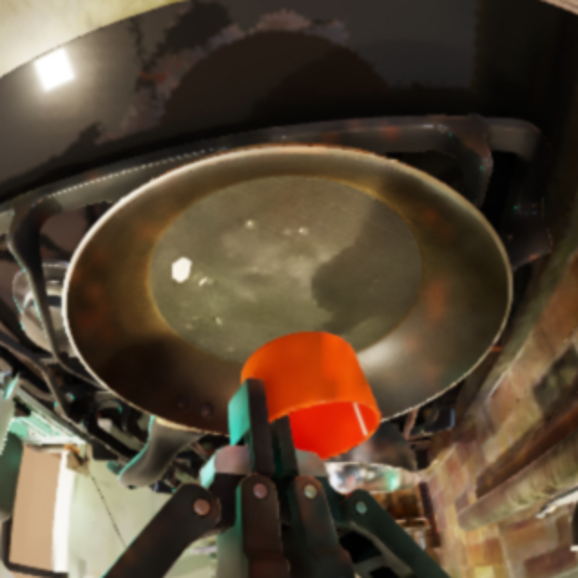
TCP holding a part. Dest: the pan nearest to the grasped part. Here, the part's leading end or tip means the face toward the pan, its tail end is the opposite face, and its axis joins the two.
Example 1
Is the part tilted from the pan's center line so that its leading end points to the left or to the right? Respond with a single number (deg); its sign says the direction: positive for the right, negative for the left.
-8

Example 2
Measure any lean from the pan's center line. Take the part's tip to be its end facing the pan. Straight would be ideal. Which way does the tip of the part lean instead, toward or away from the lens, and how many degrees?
Away from the lens, 5°

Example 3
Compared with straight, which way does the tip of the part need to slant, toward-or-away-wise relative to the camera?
Toward the camera
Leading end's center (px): [297, 366]
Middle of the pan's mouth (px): [289, 358]
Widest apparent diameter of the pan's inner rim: 438 px
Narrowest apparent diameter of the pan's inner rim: 280 px
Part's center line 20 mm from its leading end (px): [307, 404]
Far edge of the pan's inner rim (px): [297, 435]
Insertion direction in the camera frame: [-0.10, -0.80, 0.59]
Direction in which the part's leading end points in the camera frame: [-0.24, -0.72, 0.65]
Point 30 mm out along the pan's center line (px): [294, 420]
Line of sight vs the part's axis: 54°
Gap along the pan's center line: 5 mm
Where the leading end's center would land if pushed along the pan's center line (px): [296, 357]
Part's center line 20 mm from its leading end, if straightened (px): [301, 407]
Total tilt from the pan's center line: 9°
